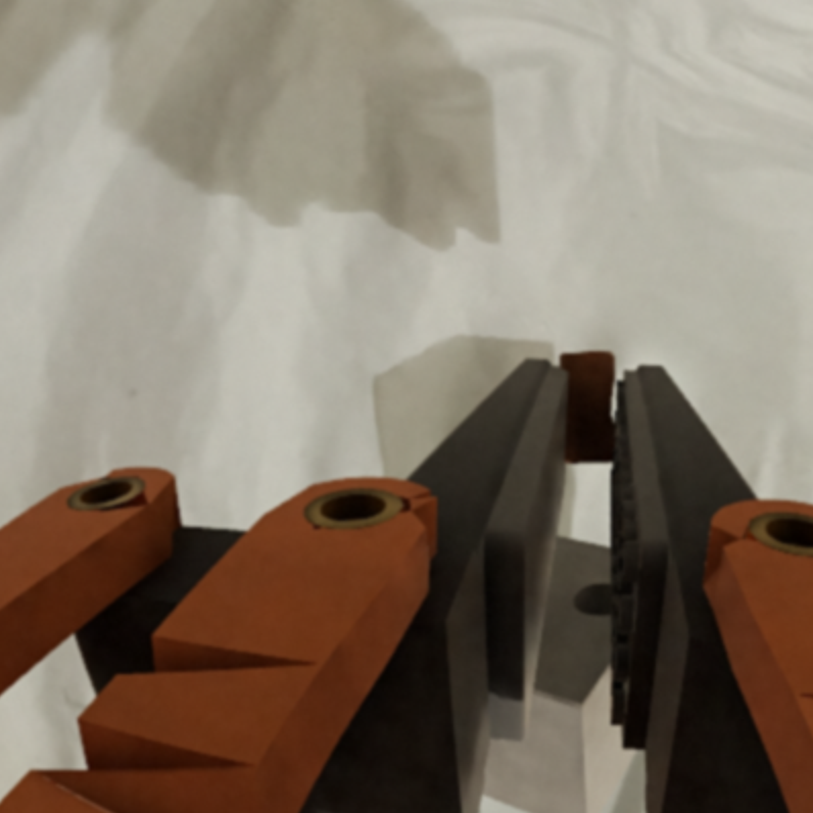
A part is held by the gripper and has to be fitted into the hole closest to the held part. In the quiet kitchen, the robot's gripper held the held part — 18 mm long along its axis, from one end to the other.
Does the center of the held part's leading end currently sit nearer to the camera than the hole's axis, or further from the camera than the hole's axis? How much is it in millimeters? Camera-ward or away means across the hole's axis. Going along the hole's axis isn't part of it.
9.1 mm nearer
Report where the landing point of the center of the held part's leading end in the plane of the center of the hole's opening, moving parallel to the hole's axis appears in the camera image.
(595, 628)
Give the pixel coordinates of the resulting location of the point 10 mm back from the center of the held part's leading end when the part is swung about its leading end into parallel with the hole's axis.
(589, 403)
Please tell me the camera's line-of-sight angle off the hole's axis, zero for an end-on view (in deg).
55
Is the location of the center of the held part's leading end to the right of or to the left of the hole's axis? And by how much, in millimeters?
1.6 mm left
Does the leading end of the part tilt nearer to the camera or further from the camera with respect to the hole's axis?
nearer
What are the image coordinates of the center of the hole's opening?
(603, 599)
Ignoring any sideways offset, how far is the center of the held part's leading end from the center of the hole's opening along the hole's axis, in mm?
32.3 mm
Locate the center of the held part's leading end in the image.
(590, 463)
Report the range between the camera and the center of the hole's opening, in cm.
13.3 cm
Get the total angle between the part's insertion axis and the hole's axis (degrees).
15
